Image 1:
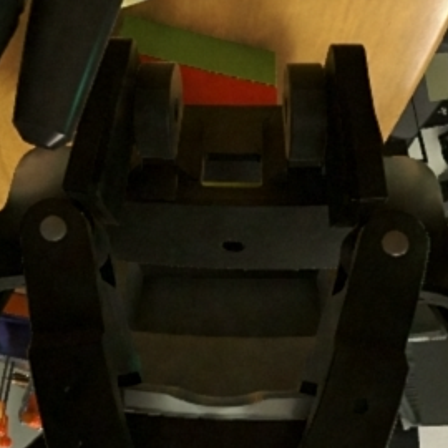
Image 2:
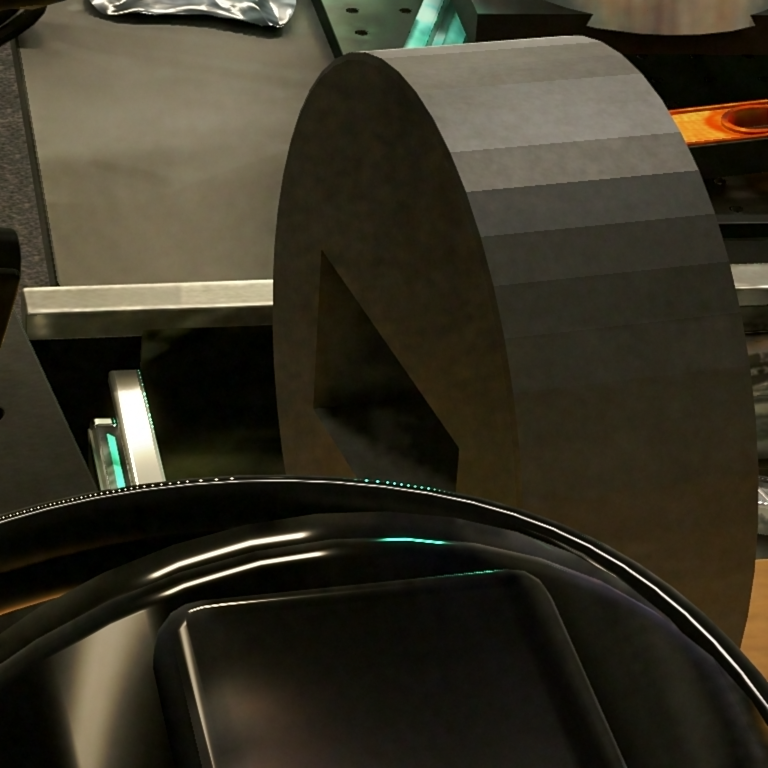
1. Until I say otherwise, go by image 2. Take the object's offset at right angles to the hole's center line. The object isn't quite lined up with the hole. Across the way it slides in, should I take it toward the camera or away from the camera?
toward
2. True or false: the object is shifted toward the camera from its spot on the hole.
False
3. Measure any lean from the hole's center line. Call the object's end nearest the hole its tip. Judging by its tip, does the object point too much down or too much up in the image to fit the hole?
up
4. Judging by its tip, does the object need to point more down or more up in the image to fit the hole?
down
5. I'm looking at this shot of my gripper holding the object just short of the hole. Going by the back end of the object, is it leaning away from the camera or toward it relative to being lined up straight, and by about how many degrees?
Away from the camera, 4°
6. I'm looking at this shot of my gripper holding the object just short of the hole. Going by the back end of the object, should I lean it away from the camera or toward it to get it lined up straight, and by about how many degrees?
Toward the camera, 4°
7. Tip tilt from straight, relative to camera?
4° toward the camera.
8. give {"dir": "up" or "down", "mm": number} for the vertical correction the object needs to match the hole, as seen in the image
{"dir": "up", "mm": 2}
